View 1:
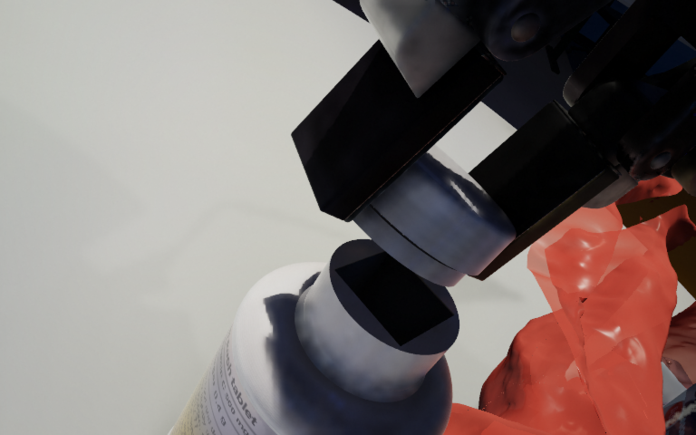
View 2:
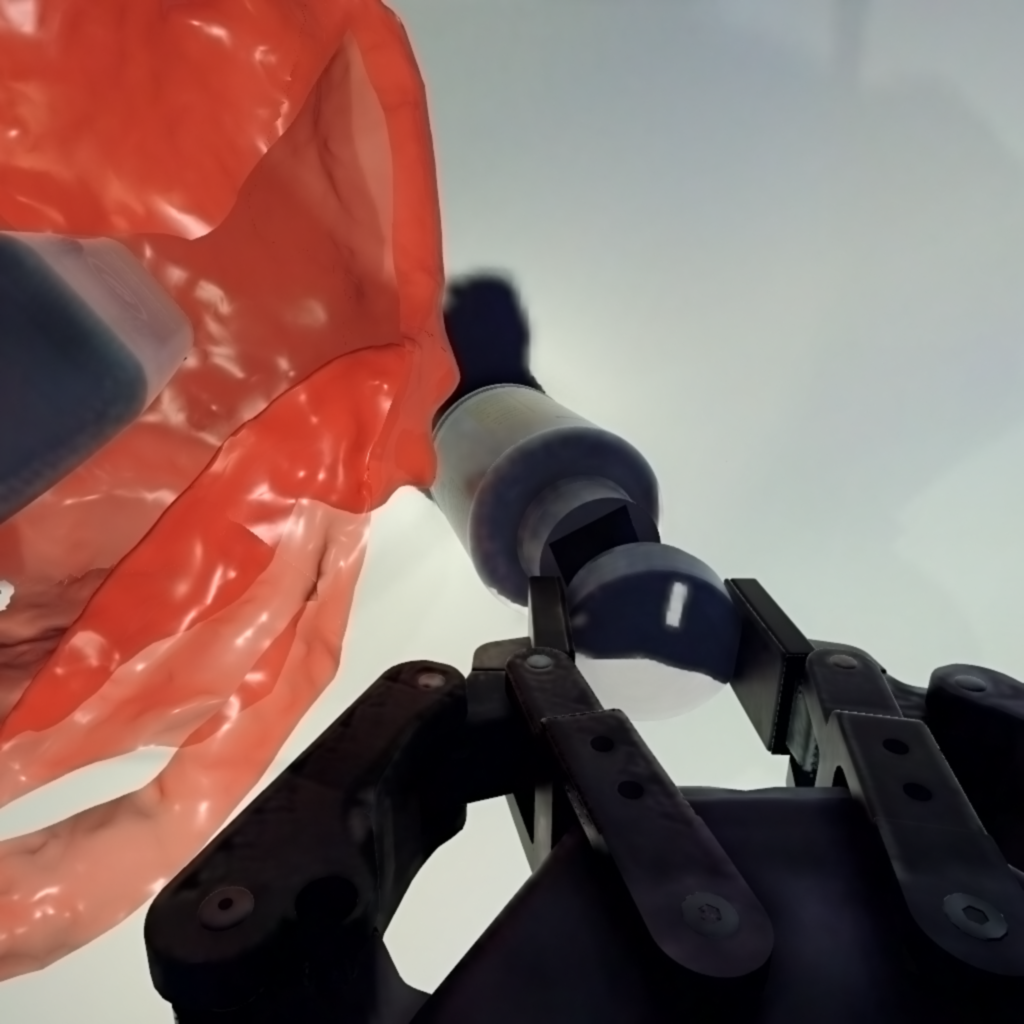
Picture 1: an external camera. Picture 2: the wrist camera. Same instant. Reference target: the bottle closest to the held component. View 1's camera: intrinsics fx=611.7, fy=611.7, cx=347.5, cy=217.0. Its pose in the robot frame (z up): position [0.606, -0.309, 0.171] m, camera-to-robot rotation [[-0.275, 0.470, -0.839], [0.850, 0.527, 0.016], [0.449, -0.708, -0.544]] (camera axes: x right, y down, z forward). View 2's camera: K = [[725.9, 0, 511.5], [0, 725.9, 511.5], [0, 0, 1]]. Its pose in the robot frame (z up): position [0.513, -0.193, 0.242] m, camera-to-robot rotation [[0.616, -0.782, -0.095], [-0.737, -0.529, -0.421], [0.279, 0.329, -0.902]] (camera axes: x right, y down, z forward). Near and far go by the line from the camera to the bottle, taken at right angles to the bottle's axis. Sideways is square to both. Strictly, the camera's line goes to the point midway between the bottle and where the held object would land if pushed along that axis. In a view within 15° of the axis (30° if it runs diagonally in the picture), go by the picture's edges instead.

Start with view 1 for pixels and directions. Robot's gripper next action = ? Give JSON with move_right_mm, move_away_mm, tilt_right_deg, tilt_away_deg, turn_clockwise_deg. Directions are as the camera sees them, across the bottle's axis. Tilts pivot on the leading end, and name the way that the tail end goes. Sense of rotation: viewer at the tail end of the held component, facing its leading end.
{"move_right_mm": 9.3, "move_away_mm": -2.0, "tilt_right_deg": -7, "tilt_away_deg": -16, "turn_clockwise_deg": 0}
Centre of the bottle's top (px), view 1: (396, 292)
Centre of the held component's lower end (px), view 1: (392, 222)
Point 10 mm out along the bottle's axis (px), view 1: (420, 261)
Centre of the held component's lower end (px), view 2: (639, 610)
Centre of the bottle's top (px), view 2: (601, 559)
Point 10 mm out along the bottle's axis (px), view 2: (618, 576)
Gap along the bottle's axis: 12.4 mm
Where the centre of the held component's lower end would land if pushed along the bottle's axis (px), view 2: (617, 587)
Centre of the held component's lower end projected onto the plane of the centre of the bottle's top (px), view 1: (364, 262)
